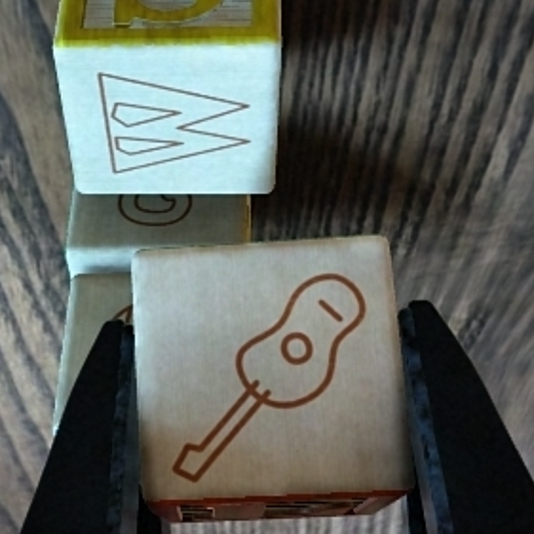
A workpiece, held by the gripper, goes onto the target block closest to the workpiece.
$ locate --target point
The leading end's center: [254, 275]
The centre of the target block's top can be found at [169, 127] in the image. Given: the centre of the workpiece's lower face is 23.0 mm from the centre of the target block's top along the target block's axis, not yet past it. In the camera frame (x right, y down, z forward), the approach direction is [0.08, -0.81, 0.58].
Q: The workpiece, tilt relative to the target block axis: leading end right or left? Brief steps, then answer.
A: Leading end at [254, 275]
20 mm back along its center line: [266, 430]
If it were straight, that would be at [253, 410]
The difference has a component of 15.4 px right
At about 8.36 px/mm, that's 15.4 / 8.36 = 1.8 mm
Its rear end leans asin(1.8 / 20) = 5° that way, so its leading end points left
Answer: left

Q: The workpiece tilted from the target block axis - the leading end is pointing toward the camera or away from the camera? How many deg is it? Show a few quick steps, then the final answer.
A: If it were straight, the workpiece would be seen about 53° from end-on
It's seen about 73° from end-on
Its rear end leans 73 - 53 = 20° away from the camera, so its leading end points toward the camera
Answer: 20° toward

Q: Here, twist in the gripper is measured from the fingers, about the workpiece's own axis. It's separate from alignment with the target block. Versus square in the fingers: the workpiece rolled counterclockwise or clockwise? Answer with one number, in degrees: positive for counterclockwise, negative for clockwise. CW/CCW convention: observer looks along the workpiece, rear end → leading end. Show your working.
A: Across its leading end, its midline runs from [138, 282] to [372, 268]
Square in the fingers, that would run from [139, 285] to [373, 264]
So it's rolled about 5° clockwise
Answer: -5

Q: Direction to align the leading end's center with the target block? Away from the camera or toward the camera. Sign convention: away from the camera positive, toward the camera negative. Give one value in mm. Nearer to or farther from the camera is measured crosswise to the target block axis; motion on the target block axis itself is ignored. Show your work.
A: Leading end at [254, 275], target block at [169, 127]
Gap along the axis ≈ 23.0 mm
Pushed straight on, it lands at [254, 144]
Its miss has a component of 14.8 px away from the camera
Scale that way ≈ 5.0 px/mm
Offset = 14.8 / 5.0 = 3.0 mm
Answer: -3.0

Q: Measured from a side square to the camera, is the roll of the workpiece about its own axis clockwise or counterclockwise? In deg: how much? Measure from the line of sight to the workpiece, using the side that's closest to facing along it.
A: 3° clockwise

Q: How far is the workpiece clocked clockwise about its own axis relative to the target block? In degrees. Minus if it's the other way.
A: 0

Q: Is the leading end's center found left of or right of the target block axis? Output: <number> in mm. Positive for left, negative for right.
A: -11.8
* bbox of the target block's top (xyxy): [49, 43, 282, 198]
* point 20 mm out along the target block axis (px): [162, 239]
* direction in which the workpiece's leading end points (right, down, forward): [-0.03, -0.96, 0.28]
